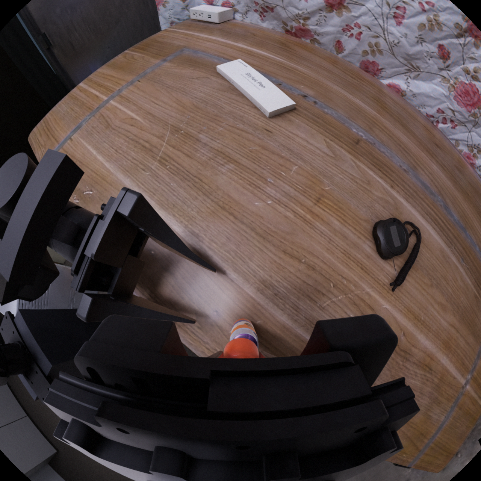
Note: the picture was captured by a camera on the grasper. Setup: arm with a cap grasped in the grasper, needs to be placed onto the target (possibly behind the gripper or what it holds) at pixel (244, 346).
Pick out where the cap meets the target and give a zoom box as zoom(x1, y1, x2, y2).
zoom(190, 290, 290, 390)
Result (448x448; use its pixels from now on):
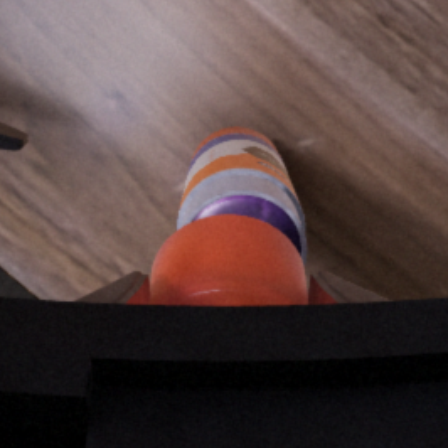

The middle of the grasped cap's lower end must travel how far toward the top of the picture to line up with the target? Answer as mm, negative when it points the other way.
2.1

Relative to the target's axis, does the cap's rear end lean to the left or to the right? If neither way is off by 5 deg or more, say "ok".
ok

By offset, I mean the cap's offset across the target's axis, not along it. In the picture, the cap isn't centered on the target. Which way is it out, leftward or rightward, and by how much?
Leftward, 2.8 mm

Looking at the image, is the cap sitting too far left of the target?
Yes

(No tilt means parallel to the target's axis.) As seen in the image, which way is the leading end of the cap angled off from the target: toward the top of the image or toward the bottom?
top

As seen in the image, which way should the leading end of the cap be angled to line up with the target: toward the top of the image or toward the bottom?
bottom

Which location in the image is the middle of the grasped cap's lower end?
[228, 280]

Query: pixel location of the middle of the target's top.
[242, 251]

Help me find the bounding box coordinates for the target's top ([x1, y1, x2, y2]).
[177, 190, 307, 311]

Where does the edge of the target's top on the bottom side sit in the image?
[242, 311]

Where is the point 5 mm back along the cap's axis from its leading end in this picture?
[228, 294]

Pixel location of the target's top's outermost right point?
[308, 250]

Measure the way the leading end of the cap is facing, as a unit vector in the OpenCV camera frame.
[-0.01, 0.00, 1.00]

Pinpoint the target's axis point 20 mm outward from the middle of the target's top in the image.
[244, 279]

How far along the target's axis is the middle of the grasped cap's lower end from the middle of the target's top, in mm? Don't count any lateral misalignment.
Unclear when looking along the axis: about 0 to 20 mm. A look from the side would settle it.

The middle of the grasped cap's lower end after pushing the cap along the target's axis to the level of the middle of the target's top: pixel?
[227, 262]

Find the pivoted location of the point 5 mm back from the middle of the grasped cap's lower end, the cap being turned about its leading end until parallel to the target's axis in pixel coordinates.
[228, 288]
